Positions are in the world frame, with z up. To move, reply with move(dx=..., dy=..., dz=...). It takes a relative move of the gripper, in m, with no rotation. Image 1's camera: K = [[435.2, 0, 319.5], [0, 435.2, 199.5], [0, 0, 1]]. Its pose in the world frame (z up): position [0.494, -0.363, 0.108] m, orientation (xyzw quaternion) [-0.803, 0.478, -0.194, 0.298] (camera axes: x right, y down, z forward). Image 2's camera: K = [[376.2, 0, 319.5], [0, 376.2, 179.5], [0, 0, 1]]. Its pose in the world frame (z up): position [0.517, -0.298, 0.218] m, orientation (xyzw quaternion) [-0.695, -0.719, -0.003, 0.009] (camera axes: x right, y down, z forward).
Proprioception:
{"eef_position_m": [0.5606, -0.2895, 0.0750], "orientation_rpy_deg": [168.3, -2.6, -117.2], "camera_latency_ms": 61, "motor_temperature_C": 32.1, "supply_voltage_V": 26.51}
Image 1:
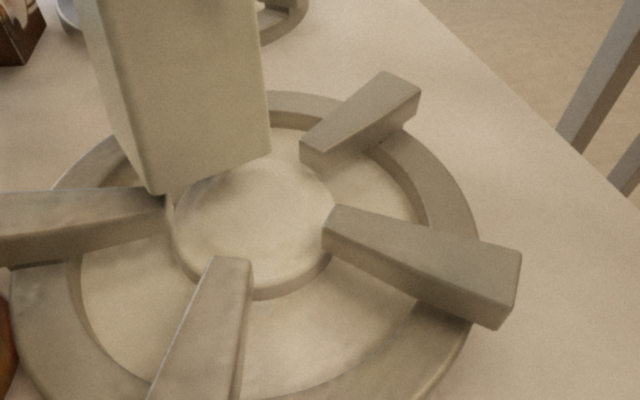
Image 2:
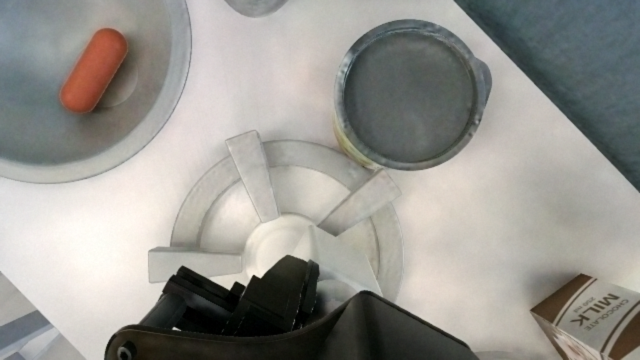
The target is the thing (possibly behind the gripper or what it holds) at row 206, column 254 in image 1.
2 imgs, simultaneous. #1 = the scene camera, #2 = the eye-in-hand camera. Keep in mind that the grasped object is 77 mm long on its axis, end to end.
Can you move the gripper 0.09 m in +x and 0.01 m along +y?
move(dx=0.0900, dy=0.0100, dz=0.0000)

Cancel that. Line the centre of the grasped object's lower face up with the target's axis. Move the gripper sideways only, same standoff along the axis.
move(dx=-0.0005, dy=-0.0191, dz=0.0000)
